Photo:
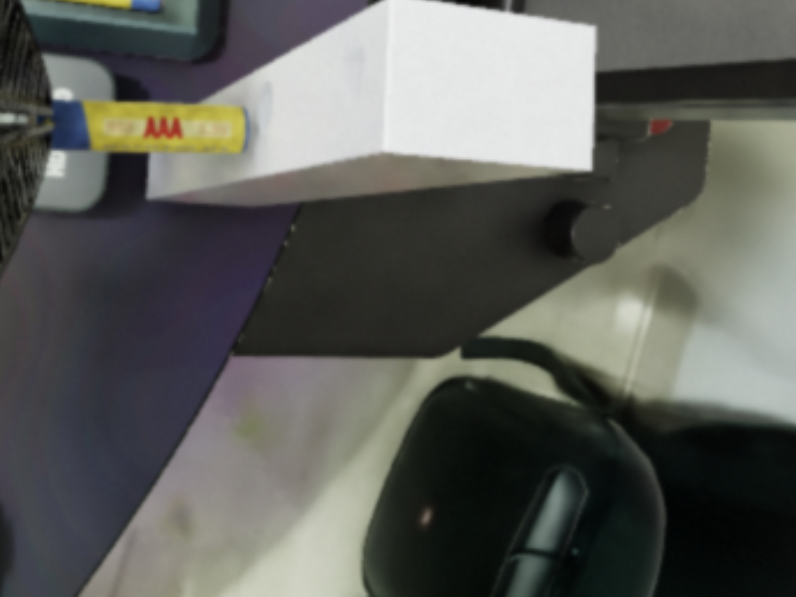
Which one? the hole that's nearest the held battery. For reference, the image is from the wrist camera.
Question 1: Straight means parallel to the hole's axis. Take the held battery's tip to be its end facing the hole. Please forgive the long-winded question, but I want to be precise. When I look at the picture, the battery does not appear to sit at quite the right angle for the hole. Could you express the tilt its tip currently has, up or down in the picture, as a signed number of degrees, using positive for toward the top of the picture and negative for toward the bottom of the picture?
+4°
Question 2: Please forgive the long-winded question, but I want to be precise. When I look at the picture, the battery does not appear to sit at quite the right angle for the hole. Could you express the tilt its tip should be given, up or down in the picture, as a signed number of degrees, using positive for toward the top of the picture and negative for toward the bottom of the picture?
-4°
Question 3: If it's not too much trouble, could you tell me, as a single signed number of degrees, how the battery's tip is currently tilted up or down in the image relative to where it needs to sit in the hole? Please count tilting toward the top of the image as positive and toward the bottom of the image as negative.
+4°
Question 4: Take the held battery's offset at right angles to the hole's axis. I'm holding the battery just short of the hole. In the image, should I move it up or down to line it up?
up
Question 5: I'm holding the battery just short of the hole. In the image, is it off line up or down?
down
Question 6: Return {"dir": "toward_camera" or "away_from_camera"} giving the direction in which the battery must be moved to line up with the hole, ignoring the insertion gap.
{"dir": "toward_camera"}
